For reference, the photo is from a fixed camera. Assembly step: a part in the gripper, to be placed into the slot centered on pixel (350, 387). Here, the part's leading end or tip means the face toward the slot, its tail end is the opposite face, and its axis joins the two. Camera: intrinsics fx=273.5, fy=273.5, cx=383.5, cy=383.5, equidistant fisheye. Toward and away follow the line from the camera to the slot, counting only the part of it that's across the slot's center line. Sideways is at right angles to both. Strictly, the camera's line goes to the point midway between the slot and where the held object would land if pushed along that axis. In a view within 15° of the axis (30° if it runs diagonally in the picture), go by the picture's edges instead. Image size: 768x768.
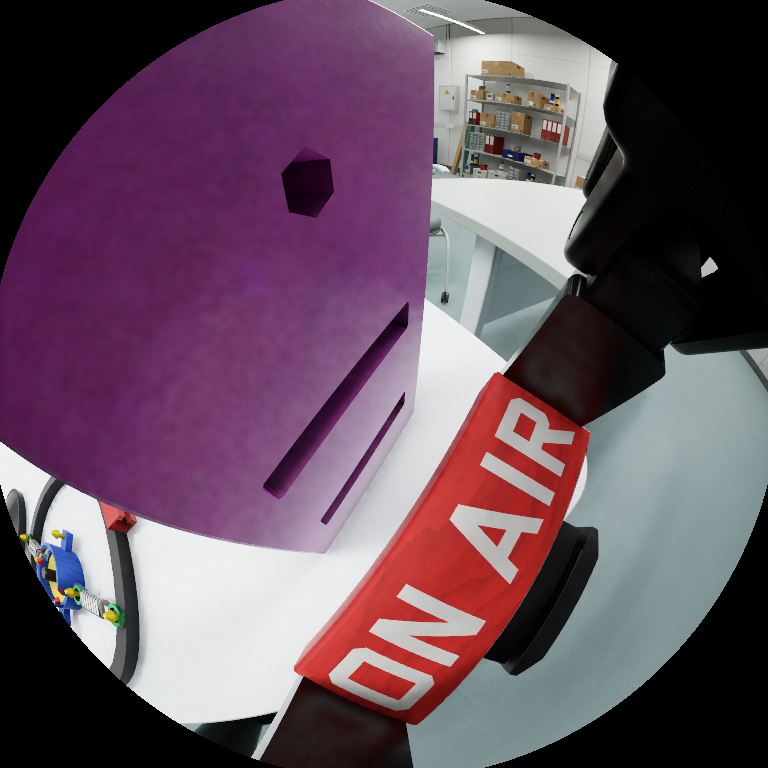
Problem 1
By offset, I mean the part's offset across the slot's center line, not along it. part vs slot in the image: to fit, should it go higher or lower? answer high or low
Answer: high

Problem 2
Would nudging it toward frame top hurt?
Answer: No

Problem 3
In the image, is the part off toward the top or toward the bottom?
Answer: Bottom

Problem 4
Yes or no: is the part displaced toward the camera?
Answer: Yes

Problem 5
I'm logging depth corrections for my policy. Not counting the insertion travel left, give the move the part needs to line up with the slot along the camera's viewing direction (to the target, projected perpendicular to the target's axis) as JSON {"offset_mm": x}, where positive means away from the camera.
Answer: {"offset_mm": 19.6}

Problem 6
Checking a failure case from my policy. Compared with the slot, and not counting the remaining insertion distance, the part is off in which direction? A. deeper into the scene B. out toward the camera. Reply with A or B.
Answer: B

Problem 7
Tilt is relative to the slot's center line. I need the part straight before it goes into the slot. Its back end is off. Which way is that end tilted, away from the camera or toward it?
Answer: Away from the camera.

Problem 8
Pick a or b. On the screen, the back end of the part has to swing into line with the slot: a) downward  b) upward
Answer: b
